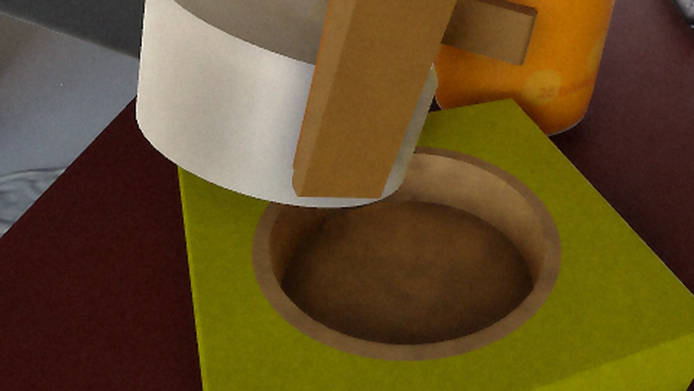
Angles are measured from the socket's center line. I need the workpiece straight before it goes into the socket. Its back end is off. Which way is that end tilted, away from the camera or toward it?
Away from the camera.
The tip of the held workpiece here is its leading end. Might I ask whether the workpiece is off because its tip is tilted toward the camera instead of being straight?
Yes
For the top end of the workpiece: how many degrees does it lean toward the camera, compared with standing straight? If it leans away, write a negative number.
-8.0°
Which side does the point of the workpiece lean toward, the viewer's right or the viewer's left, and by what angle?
The viewer's left, 19.2°
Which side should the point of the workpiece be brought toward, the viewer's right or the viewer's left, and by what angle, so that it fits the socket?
The viewer's right, 19.2°
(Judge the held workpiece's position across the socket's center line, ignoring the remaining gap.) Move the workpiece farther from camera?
No
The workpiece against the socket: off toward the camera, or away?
away
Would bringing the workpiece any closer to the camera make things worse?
No
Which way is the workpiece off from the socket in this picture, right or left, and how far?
Left, 22.9 mm
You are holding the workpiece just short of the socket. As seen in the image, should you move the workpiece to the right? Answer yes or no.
Yes
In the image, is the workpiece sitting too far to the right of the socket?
No
